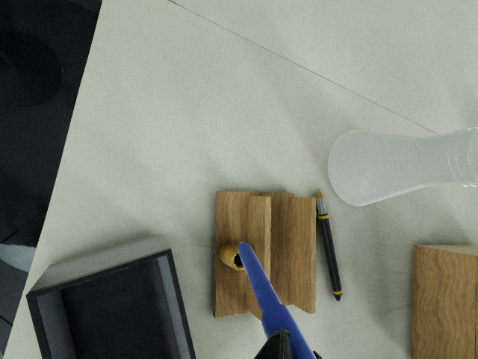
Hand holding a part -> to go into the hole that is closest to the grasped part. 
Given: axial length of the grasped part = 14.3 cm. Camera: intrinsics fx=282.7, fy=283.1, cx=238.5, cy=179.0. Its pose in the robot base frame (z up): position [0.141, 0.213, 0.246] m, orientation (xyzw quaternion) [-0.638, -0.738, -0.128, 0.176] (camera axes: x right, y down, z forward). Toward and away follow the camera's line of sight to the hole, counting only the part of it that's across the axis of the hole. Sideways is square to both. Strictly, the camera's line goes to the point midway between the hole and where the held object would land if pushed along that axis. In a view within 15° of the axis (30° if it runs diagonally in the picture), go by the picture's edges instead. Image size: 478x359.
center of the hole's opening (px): (241, 259)
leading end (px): (241, 242)
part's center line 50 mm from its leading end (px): (254, 270)
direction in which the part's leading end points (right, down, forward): [-0.16, -0.14, 0.98]
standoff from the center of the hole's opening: 0.0039 m
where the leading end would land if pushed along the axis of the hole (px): (239, 241)
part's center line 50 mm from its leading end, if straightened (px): (274, 255)

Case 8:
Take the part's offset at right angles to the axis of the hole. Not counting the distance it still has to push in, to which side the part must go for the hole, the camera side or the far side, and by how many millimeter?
To the far side, 7.7 mm.

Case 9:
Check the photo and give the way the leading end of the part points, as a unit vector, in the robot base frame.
[-0.21, 0.24, -0.95]

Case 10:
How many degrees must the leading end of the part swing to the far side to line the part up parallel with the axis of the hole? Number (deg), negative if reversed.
-10

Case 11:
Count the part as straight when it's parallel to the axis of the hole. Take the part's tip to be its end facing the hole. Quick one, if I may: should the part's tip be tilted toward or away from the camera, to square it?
Toward

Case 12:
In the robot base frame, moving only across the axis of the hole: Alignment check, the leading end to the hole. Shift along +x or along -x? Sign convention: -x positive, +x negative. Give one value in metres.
-0.0140

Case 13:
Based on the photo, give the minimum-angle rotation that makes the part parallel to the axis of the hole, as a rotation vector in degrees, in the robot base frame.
[-14, -12, 0]

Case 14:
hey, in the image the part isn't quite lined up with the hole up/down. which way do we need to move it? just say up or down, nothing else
down

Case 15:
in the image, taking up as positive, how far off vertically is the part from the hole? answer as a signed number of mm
+12.2 mm

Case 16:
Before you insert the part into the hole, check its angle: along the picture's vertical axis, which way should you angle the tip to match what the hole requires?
Down

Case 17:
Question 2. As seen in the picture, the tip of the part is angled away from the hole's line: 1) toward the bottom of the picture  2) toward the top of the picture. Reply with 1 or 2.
2
